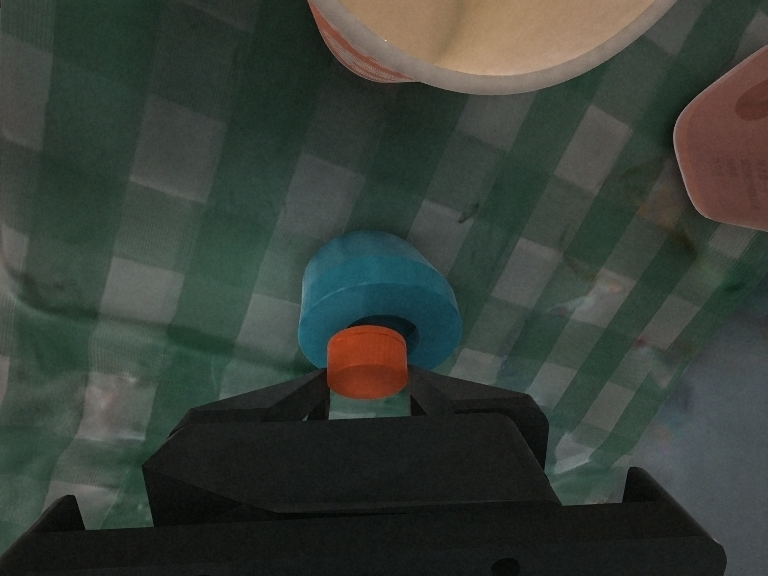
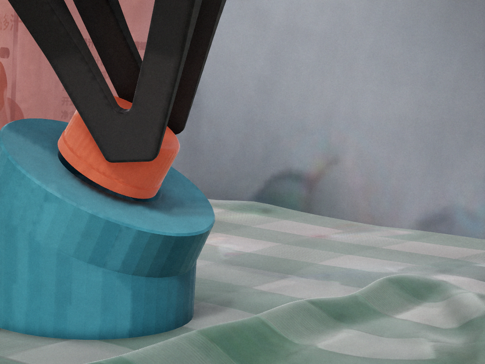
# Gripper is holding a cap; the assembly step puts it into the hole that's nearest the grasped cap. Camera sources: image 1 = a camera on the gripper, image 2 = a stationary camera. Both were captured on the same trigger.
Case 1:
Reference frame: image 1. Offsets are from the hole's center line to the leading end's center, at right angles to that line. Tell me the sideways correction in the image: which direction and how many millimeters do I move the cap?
Right, 6.0 mm
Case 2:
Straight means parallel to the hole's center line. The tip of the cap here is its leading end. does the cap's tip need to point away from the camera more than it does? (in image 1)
yes
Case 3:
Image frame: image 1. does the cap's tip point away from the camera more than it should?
no
